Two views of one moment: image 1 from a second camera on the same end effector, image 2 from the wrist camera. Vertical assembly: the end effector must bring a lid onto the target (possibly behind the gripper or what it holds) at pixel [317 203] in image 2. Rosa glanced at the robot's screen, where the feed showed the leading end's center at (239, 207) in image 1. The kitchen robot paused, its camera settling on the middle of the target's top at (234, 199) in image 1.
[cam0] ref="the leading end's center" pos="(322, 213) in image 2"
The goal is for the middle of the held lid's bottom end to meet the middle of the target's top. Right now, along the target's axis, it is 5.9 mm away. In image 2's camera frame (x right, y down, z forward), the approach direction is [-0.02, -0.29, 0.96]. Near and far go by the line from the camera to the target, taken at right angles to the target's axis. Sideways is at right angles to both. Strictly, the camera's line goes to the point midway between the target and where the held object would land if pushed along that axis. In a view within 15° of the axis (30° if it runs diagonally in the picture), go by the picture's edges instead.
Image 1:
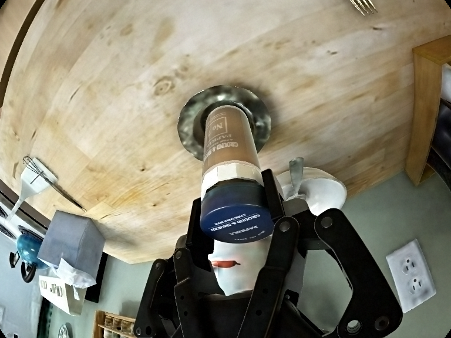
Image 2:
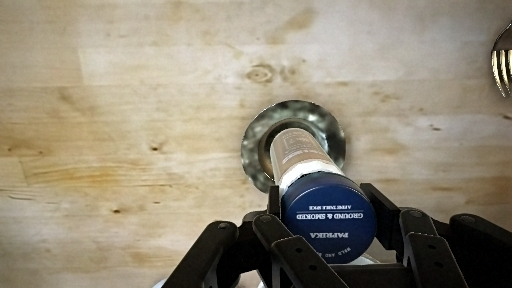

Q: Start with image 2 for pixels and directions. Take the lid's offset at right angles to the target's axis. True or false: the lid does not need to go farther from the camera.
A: True
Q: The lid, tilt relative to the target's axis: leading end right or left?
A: Right
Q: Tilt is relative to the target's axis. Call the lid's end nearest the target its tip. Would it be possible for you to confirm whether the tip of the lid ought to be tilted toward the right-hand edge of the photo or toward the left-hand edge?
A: It ought to be tilted toward the left-hand edge.
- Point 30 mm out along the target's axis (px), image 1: (237, 238)
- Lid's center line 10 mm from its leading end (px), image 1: (239, 220)
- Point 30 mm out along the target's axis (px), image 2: (332, 233)
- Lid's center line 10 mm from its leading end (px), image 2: (326, 222)
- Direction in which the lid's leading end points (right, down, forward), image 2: [0.04, -0.26, 0.97]
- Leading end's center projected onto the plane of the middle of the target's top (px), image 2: (320, 207)
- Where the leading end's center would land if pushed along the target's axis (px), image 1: (238, 200)
